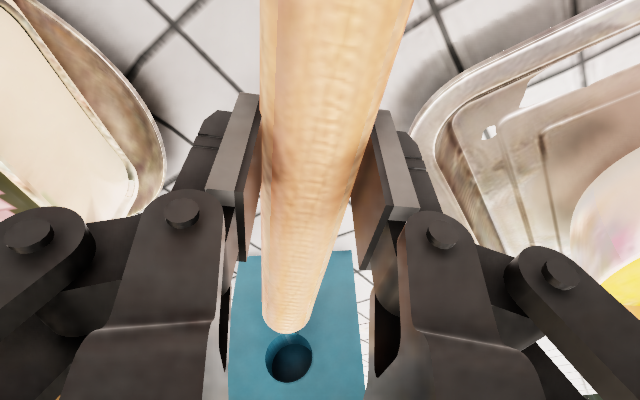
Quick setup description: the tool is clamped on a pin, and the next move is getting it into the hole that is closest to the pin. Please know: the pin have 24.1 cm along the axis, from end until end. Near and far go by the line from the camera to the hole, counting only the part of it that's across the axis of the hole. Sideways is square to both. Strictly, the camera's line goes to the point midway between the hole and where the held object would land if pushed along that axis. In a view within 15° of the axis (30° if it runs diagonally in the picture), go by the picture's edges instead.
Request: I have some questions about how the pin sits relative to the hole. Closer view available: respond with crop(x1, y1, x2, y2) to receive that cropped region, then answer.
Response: crop(180, 190, 390, 400)
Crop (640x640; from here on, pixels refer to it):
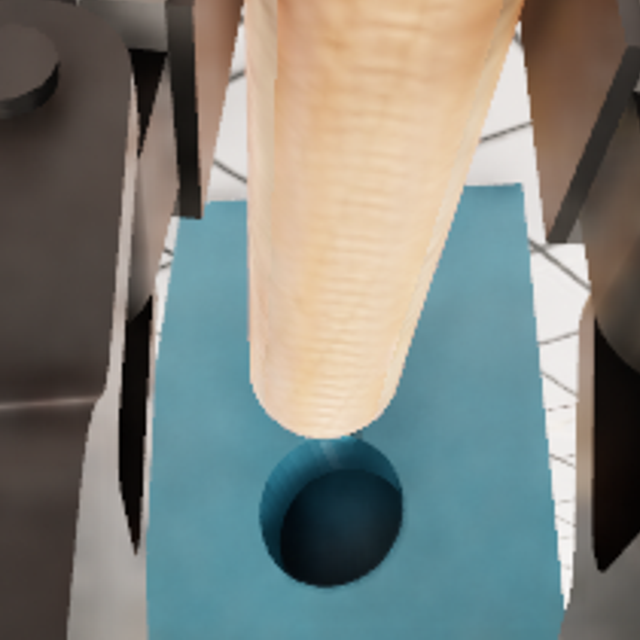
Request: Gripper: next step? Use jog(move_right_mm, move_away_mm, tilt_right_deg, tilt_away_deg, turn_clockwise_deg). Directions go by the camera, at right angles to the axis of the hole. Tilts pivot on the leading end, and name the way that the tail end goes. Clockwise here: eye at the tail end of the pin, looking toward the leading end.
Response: jog(-8.8, -12.9, -10, 7, 0)
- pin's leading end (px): (325, 368)
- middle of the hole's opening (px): (331, 507)
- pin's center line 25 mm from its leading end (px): (335, 309)
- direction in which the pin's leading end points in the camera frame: [-0.14, 0.63, 0.77]
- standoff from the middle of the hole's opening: 26 mm
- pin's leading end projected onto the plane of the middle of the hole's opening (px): (345, 421)
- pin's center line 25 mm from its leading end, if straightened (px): (300, 304)
